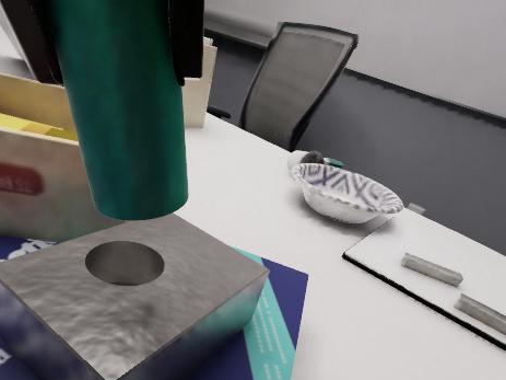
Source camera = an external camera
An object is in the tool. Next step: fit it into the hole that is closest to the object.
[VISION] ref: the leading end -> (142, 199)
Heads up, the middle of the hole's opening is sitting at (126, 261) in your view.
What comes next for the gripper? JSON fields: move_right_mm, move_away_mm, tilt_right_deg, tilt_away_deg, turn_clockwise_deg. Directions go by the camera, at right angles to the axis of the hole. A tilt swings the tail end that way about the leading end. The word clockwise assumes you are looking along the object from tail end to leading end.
{"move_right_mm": -3.7, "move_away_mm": 17.0, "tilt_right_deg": 13, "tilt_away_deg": 0, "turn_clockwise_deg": 0}
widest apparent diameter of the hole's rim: 80 px
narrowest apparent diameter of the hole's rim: 45 px
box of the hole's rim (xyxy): [85, 241, 164, 286]
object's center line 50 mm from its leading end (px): (112, 3)
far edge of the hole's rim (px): (128, 241)
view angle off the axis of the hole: 54°
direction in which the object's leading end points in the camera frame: [0.00, 0.81, 0.59]
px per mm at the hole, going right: 2.5

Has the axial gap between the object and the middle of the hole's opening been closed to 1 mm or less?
no
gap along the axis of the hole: 37.3 mm
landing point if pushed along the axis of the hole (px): (133, 288)
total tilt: 13°
